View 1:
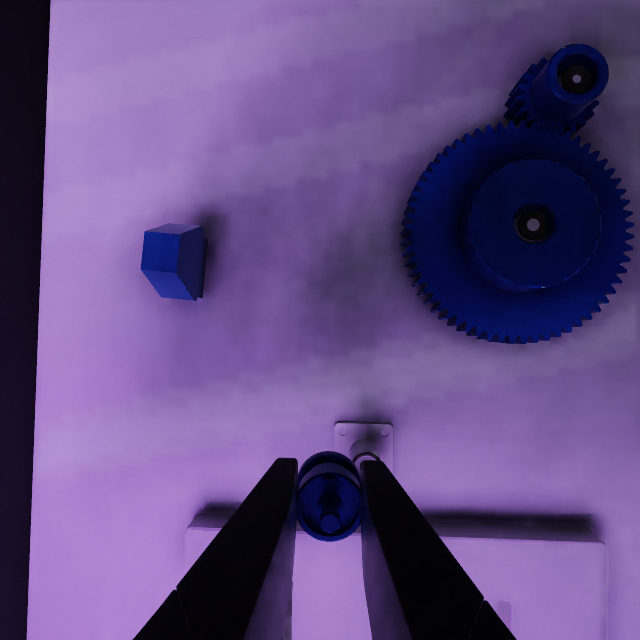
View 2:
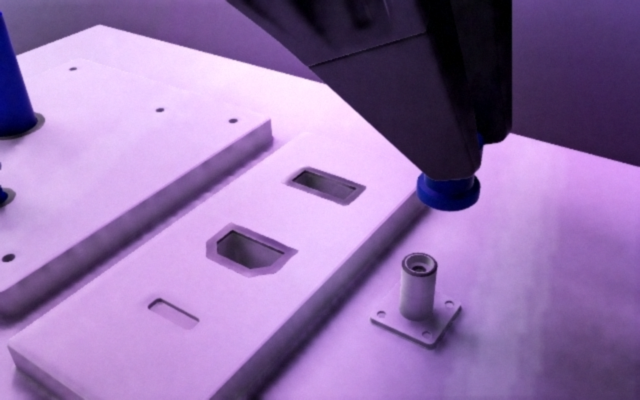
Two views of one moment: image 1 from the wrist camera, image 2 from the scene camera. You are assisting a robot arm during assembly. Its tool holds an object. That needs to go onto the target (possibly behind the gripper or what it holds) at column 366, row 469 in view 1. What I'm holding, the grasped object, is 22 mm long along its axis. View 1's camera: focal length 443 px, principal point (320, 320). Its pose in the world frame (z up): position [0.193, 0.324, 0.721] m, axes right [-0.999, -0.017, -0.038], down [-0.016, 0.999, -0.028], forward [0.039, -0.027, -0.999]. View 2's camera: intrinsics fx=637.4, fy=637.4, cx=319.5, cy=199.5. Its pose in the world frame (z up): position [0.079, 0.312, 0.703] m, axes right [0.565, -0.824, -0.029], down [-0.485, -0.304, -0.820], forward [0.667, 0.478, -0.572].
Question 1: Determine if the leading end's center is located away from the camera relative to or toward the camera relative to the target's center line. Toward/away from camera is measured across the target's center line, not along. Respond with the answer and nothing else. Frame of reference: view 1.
Toward
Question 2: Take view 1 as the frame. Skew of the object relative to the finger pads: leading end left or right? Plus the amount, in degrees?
1° left
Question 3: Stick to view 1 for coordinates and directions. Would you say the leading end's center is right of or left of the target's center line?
Left
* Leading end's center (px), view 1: (328, 481)
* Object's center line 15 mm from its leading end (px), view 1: (329, 507)
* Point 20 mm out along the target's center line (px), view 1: (373, 497)
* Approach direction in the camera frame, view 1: [0.04, 0.03, 1.00]
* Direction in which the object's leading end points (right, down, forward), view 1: [0.01, 0.03, 1.00]
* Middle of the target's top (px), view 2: (419, 263)
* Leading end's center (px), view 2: (447, 194)
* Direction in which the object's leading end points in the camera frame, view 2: [0.04, 0.80, 0.59]
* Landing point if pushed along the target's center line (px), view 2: (442, 243)
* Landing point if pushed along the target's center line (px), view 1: (329, 463)
